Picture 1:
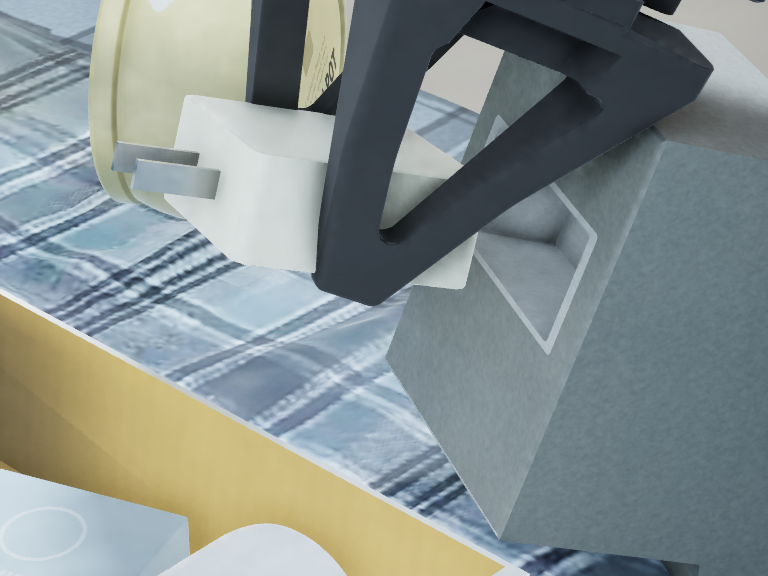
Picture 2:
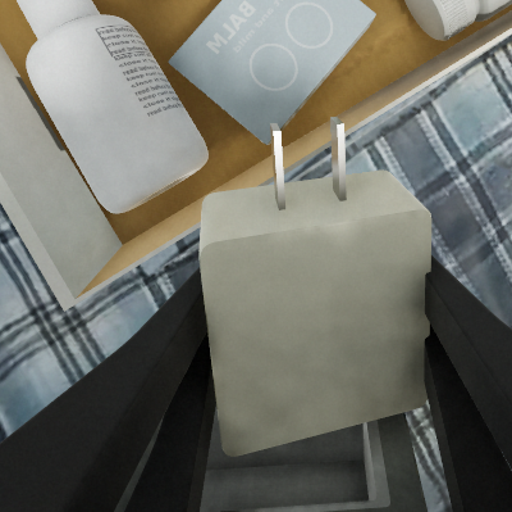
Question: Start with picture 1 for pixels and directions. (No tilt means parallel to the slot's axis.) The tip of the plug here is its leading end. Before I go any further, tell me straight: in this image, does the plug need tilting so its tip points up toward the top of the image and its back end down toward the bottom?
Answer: No

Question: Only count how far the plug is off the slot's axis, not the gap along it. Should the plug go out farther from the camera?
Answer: No

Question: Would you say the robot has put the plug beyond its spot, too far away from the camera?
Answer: Yes

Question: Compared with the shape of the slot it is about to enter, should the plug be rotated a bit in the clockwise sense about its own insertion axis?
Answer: Yes

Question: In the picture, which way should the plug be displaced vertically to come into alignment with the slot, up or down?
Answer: Down

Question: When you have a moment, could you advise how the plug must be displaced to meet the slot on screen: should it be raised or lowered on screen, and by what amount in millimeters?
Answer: Lowered, 2.0 mm

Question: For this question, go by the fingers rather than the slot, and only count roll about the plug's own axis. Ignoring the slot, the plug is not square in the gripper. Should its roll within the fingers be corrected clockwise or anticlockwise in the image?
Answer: Clockwise
